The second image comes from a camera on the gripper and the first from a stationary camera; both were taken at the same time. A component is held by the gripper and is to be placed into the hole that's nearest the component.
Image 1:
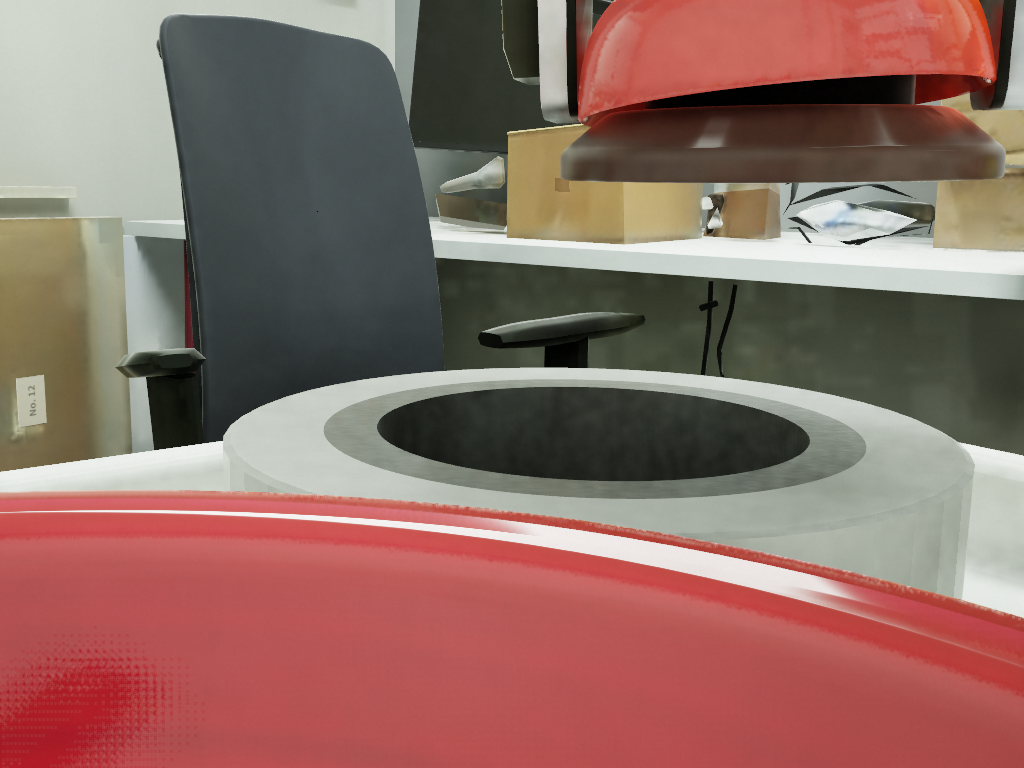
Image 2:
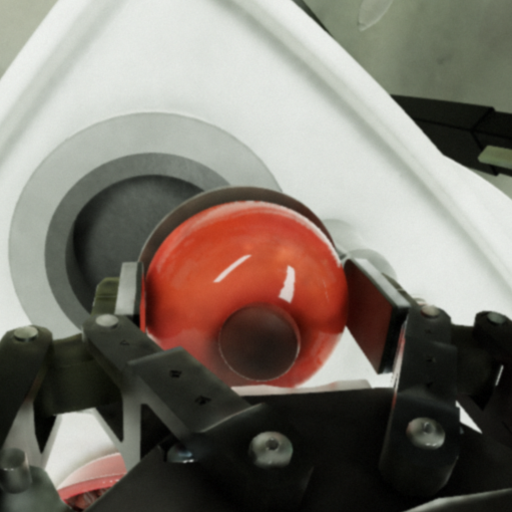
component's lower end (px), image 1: (772, 177)
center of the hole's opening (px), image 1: (590, 425)
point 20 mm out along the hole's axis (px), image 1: (594, 312)
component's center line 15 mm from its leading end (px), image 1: (776, 86)
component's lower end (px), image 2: (238, 285)
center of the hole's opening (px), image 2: (152, 261)
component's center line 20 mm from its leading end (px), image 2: (248, 312)
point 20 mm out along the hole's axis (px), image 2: (153, 278)
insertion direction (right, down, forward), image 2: [0.00, -0.28, 0.96]
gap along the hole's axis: 43.4 mm
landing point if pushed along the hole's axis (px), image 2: (220, 246)
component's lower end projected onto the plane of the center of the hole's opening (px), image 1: (758, 427)
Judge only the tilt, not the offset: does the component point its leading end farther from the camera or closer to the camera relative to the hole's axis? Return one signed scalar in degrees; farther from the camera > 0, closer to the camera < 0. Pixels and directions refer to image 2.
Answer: -1
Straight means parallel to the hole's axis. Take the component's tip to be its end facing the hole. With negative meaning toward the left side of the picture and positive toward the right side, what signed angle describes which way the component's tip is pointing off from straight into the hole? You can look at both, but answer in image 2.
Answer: +2°
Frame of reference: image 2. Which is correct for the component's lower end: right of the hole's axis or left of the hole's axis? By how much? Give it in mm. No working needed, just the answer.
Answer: 29.6 mm right
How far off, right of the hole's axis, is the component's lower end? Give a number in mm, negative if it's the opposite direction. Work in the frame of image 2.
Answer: 29.6
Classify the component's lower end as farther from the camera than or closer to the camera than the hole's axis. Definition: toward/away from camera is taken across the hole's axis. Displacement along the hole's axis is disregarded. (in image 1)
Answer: farther
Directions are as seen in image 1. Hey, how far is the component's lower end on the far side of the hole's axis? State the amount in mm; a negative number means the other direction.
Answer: 5.0
